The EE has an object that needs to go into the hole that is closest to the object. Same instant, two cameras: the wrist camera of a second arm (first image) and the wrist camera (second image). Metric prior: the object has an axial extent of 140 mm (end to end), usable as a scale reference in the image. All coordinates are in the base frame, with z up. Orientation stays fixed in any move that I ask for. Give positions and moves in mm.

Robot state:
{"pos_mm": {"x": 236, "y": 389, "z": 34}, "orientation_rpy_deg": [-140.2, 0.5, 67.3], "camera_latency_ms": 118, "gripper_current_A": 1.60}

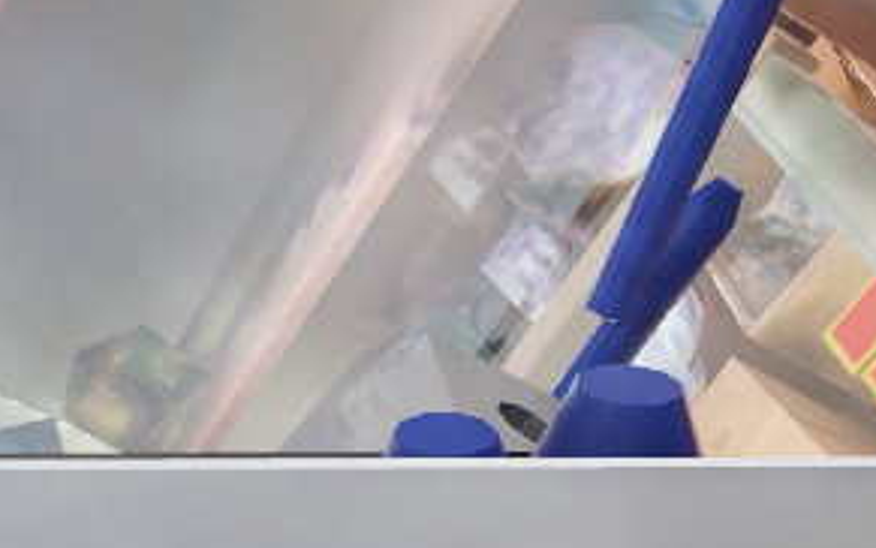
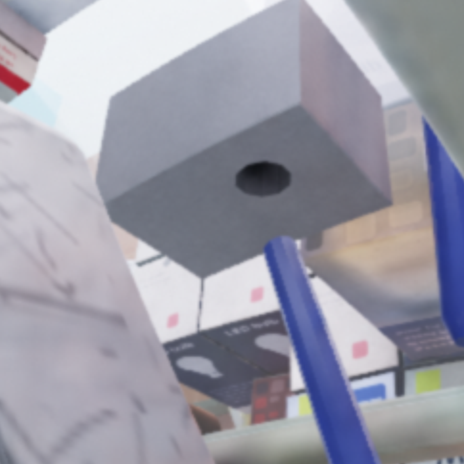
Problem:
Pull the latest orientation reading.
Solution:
[-140.2, 0.5, 67.3]
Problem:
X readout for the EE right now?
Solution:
236
